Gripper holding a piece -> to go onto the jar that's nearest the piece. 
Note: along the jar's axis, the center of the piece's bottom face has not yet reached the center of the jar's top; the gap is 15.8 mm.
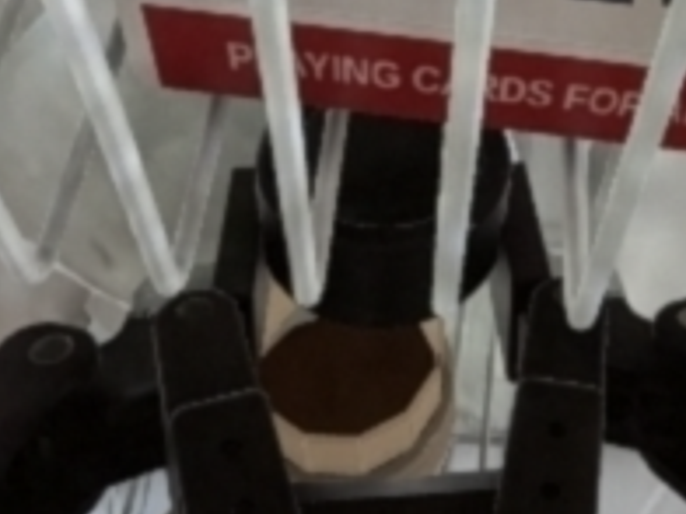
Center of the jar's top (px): [344, 339]
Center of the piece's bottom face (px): [383, 225]
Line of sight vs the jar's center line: 23°
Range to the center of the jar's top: 20.2 cm
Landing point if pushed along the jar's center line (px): [383, 266]
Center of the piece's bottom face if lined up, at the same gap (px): [342, 301]
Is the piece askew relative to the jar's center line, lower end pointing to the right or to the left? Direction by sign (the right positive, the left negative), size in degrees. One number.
-1
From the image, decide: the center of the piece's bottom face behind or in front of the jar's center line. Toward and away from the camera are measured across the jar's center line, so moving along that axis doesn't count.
Behind
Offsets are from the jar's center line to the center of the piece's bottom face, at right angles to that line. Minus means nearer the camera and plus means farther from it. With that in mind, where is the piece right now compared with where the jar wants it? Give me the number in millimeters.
+14.1 mm
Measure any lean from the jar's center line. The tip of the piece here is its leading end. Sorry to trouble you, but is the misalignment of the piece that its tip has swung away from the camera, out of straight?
No
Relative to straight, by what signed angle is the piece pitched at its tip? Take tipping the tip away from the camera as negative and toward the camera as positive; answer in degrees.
+11°
